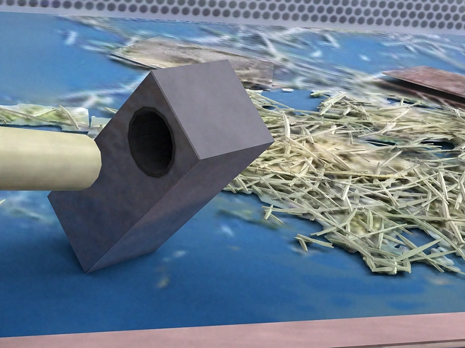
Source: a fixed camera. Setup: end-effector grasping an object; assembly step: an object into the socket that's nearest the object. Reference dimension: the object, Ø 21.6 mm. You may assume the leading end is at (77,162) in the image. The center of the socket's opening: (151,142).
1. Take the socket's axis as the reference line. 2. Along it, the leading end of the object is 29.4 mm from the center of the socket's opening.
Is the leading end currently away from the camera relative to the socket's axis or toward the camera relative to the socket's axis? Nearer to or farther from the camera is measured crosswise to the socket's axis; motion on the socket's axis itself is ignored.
Away
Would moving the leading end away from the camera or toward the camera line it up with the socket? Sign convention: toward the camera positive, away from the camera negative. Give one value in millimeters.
8.5
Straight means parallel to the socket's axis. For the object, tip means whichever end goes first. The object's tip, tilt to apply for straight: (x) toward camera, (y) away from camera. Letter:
x
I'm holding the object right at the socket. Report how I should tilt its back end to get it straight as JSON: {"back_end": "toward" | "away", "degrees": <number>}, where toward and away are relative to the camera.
{"back_end": "away", "degrees": 20}
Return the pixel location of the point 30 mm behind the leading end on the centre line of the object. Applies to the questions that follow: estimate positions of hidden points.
(25,159)
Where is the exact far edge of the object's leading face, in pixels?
(54,165)
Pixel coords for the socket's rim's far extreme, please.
(131,146)
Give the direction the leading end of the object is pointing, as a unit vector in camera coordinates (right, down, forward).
[0.45, 0.02, 0.89]
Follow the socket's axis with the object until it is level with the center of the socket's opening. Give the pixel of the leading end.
(138,148)
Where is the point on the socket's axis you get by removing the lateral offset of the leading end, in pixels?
(89,155)
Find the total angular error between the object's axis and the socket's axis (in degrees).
22°
